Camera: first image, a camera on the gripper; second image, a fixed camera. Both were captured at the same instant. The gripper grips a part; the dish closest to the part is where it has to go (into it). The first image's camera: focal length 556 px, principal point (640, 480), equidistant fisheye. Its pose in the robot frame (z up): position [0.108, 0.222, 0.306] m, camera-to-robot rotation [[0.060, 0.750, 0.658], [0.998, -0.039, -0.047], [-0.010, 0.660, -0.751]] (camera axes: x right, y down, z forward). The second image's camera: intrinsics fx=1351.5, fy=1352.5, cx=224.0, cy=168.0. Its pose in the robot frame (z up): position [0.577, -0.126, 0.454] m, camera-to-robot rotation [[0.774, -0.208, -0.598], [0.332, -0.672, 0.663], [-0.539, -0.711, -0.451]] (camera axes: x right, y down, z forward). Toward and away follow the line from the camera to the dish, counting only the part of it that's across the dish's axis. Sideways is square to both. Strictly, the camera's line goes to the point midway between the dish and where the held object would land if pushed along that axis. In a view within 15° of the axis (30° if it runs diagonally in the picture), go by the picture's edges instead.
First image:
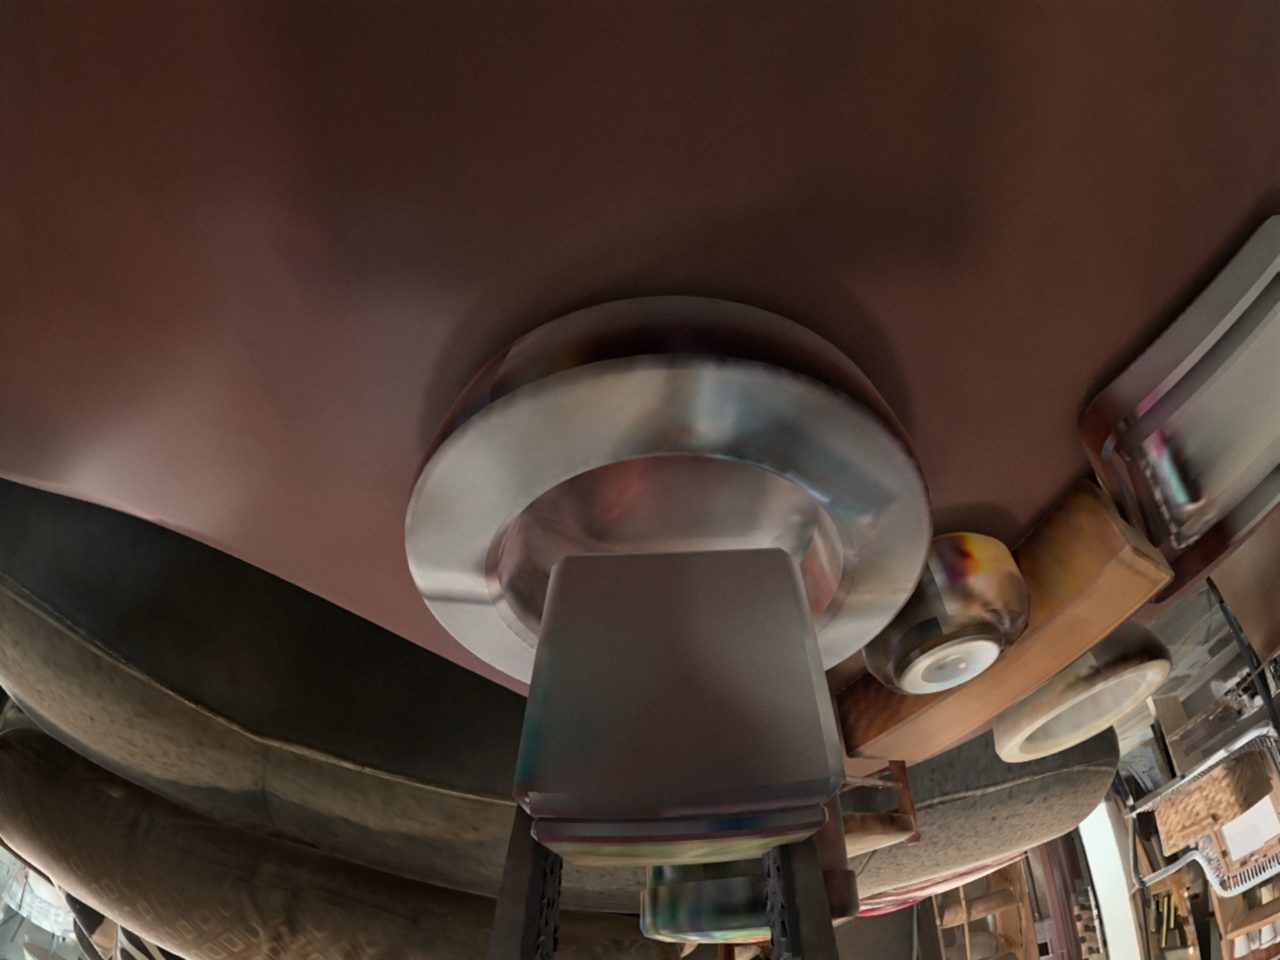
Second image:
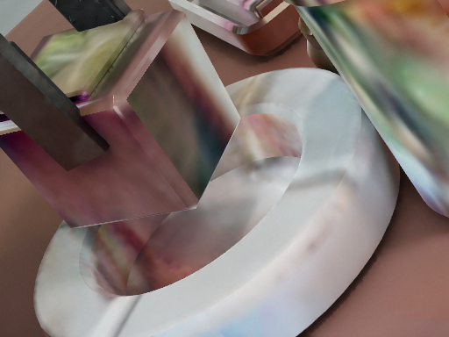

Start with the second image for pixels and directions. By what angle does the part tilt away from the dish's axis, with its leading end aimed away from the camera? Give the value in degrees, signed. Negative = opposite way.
2
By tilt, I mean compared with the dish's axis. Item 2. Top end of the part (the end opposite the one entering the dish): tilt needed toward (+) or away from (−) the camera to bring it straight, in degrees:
-2°
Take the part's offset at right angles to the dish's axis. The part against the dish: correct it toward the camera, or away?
toward the camera
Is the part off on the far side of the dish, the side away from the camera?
Yes
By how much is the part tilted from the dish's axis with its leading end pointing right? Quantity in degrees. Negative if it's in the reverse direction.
-4
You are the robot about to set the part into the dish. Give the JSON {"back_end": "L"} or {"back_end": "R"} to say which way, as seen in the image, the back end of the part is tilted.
{"back_end": "R"}
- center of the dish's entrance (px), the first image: (671, 599)
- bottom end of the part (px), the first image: (671, 616)
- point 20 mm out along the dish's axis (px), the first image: (673, 658)
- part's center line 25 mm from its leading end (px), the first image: (676, 702)
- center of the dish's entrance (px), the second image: (189, 195)
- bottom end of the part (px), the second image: (158, 179)
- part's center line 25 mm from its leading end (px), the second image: (126, 132)
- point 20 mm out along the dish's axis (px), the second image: (161, 160)
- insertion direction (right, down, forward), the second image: [0.54, 0.71, 0.45]
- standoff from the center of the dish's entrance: 11.6 mm
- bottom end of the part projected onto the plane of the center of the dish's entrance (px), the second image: (174, 199)
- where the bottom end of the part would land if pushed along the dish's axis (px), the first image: (670, 582)
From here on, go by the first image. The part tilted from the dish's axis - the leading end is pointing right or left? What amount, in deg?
1° left
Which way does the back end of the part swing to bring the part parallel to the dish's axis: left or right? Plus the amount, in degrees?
1° left
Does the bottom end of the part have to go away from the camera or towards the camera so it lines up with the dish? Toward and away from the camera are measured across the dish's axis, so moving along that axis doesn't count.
away
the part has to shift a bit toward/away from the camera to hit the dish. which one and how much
away, 8.1 mm
